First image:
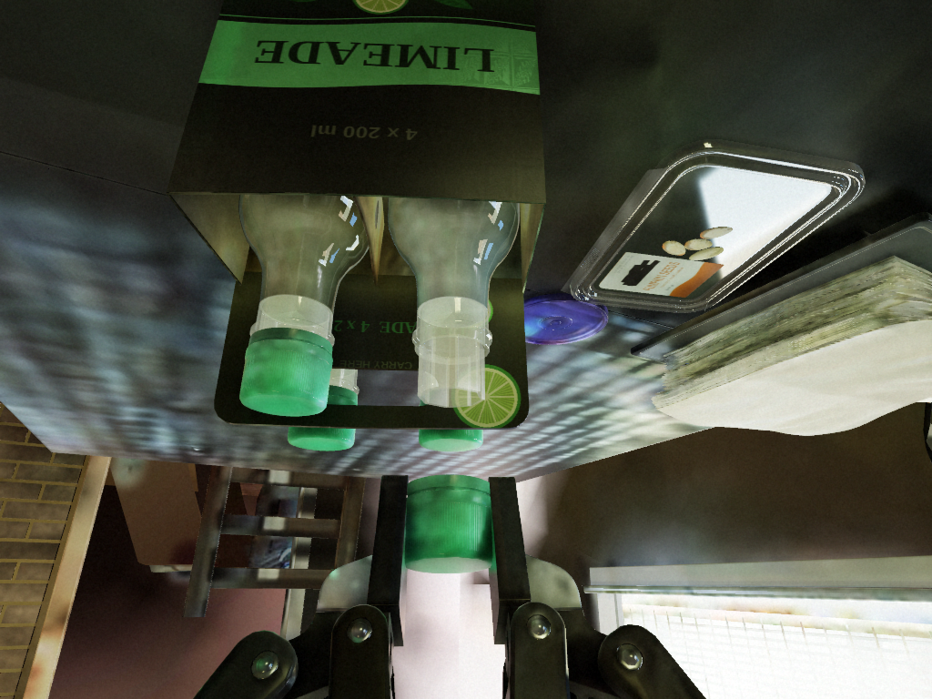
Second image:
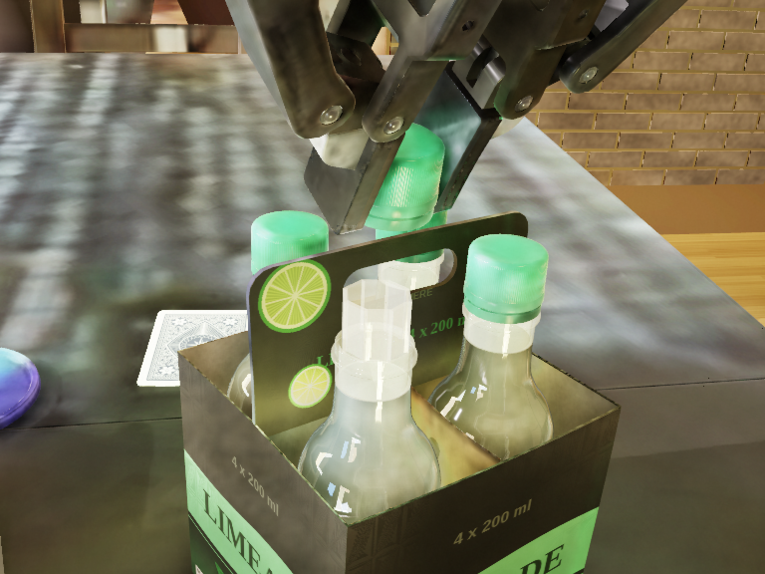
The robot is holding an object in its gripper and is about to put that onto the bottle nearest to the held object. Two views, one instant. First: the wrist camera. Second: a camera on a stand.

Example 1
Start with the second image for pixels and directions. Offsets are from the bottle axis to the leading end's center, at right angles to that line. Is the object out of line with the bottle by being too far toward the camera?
Yes
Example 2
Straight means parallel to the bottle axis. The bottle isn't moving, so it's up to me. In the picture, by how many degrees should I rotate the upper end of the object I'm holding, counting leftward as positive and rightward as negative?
5°
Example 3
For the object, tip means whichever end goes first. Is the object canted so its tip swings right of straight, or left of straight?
Left
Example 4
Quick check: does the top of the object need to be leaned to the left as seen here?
Yes.
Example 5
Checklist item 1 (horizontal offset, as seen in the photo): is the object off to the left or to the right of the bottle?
Right
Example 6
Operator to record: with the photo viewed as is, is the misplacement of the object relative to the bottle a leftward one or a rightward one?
Rightward
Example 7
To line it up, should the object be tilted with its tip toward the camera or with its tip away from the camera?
Tilt it 8° with its tip toward the camera.
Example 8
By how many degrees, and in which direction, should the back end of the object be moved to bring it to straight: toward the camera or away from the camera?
8°, away from the camera
